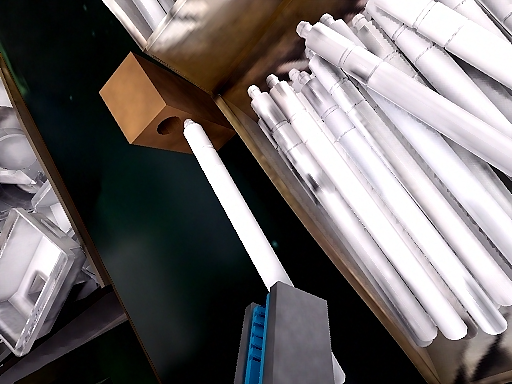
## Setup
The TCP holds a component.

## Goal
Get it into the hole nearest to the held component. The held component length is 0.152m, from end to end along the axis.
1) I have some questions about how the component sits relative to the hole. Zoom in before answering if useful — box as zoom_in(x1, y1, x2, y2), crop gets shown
zoom_in(120, 90, 220, 190)
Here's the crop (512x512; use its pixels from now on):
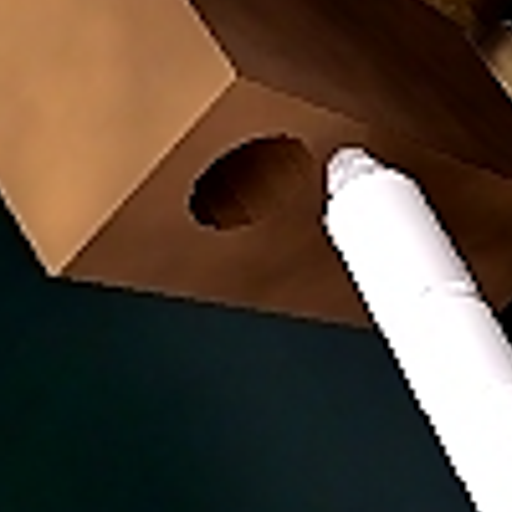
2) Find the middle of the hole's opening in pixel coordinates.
(252, 183)
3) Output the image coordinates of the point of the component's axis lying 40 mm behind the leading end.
(480, 400)
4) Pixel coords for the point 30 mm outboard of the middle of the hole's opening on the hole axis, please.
(383, 384)
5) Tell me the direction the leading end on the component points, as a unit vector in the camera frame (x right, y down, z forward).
[-0.46, -0.74, 0.48]
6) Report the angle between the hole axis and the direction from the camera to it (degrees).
58°
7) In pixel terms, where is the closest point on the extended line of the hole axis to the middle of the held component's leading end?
(260, 194)
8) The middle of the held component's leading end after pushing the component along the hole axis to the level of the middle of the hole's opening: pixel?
(341, 155)
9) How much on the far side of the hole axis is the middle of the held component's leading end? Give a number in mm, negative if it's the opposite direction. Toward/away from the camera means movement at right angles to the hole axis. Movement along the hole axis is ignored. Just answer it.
5
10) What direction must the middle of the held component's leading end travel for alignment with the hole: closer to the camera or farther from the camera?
closer
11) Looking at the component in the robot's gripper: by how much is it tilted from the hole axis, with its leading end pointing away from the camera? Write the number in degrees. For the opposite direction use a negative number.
16
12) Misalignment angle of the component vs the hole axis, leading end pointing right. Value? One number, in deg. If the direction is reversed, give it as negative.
4
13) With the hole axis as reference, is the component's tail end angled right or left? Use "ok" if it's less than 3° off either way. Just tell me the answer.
left
